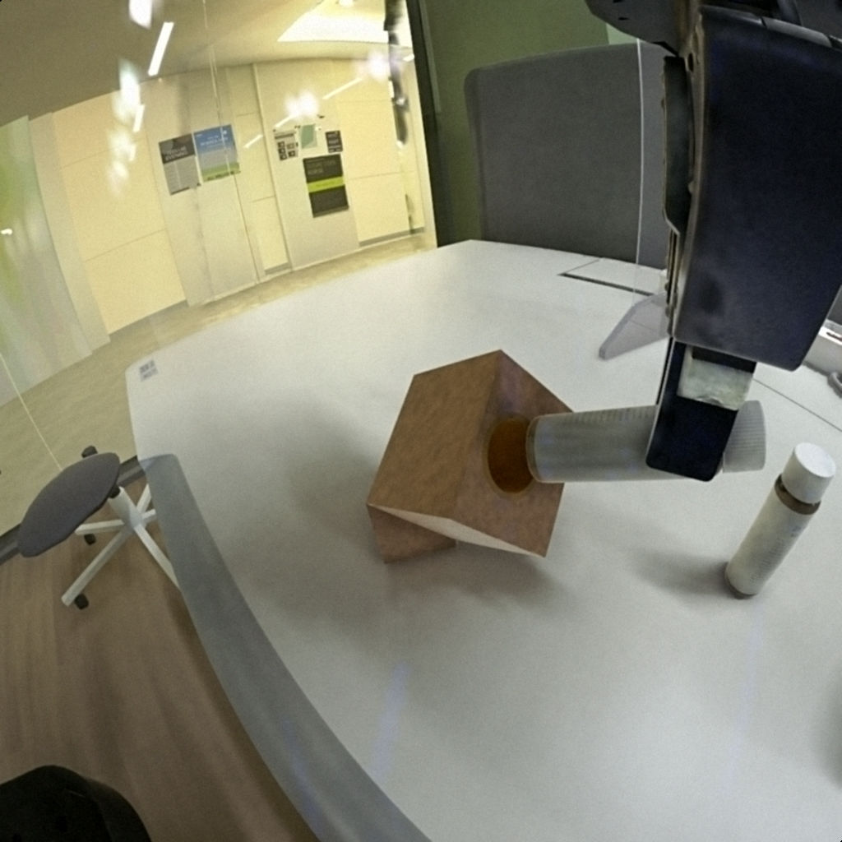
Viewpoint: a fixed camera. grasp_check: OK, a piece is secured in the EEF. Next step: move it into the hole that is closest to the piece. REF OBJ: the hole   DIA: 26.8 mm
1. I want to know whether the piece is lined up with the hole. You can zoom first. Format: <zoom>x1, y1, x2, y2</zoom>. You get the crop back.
<zoom>440, 300, 810, 670</zoom>
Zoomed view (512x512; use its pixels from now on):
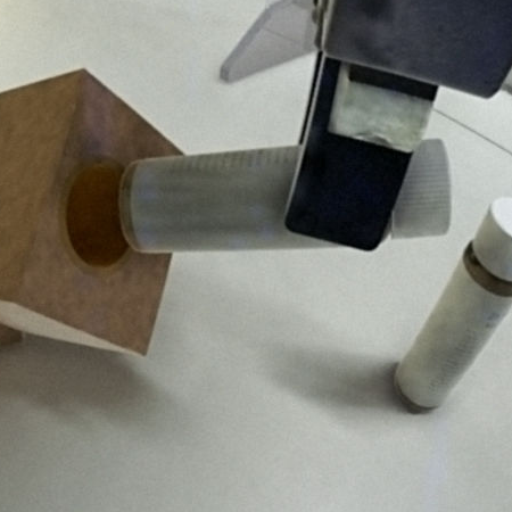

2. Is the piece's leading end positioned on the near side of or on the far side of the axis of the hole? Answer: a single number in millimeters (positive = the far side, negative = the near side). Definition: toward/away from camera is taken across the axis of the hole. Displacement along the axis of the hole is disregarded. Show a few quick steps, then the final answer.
Leading end at (135, 206), hole at (102, 216)
Gap along the axis ≈ 6.2 mm
Pushed straight in, it lands at (117, 207)
Its miss has a component of 14.8 px to the far side
Scale that way ≈ 2.5 px/mm
Offset = 14.8 / 2.5 = 5.9 mm
Final answer: +5.9

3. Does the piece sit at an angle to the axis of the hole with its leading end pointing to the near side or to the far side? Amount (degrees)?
16° to the near side

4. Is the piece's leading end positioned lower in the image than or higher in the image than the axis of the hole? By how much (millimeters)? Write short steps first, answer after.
Leading end at (135, 206), hole at (102, 216)
Gap along the axis ≈ 6.2 mm
Pushed straight in, it lands at (117, 207)
Its miss has a component of 8.6 px toward the top of the picture
Scale that way ≈ 3.83 px/mm
Offset = 8.6 / 3.83 = 2.2 mm
Final answer: 2.2 mm higher
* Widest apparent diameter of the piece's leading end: 90 px
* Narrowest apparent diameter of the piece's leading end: 35 px
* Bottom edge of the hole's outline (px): (103, 268)
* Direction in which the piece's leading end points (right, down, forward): [-0.77, 0.08, 0.63]
